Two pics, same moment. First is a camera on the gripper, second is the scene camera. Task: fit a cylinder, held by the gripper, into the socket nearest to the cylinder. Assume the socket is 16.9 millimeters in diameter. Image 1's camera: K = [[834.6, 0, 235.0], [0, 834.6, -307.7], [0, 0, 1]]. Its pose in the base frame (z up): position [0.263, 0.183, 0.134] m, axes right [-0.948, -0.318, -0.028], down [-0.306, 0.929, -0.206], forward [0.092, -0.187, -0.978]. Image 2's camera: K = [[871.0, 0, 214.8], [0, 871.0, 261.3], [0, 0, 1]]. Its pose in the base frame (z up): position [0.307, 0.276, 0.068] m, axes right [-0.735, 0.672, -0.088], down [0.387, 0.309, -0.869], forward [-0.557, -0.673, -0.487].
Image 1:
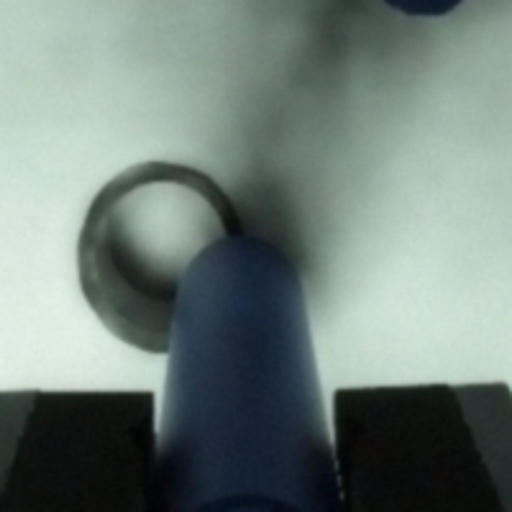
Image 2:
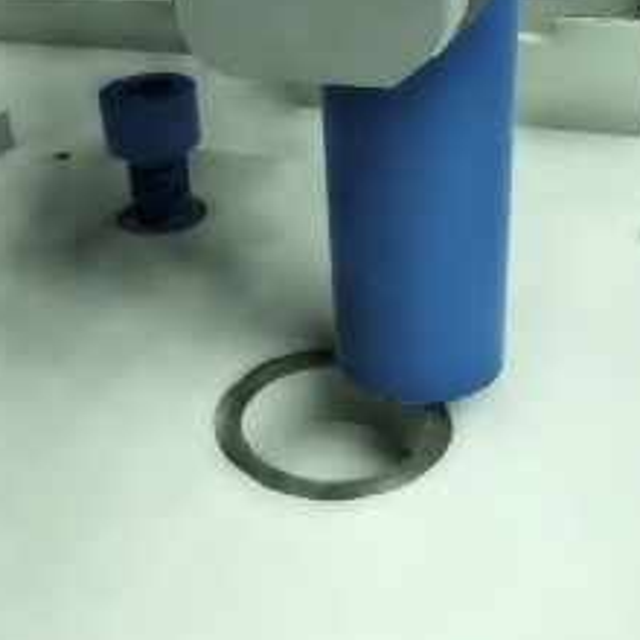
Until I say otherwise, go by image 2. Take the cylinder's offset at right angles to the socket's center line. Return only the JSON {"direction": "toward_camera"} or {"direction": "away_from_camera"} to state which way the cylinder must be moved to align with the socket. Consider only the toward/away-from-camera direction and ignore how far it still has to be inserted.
{"direction": "toward_camera"}
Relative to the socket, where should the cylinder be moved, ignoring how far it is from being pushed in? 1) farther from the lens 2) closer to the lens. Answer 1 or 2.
2
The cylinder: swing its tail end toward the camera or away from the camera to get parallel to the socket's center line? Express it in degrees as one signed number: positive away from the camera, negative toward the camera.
-2.4
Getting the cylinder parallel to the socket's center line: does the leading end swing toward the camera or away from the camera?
away
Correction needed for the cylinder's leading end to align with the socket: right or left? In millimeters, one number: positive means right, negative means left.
-8.1
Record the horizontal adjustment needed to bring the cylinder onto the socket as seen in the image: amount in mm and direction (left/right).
8.1 mm left
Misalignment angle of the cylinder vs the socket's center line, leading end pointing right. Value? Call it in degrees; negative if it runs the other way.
+1.5
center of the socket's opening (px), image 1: (162, 255)
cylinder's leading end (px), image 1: (240, 306)
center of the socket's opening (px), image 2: (332, 415)
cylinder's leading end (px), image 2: (418, 358)
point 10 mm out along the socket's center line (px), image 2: (329, 326)
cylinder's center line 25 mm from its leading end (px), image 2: (417, 113)
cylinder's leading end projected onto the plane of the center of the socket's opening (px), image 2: (418, 368)
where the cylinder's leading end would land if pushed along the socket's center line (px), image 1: (240, 301)
